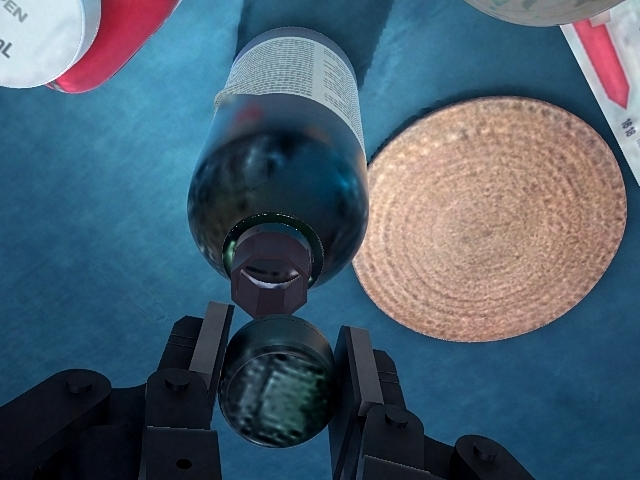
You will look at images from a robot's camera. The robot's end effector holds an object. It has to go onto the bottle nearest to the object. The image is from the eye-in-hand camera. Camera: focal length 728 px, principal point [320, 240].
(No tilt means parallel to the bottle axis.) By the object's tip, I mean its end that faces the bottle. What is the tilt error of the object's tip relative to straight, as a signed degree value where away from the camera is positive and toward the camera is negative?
+13°
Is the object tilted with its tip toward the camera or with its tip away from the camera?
It's tilted 13° with its tip away from the camera.
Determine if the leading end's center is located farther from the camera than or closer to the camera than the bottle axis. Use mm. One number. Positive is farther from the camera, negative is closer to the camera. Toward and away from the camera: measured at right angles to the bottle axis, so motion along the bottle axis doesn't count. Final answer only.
5.7
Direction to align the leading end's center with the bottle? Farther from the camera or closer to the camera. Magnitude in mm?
Closer, 5.7 mm
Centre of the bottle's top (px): [269, 288]
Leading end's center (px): [279, 364]
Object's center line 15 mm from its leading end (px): [278, 392]
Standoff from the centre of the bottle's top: 27.6 mm
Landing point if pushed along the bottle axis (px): [284, 305]
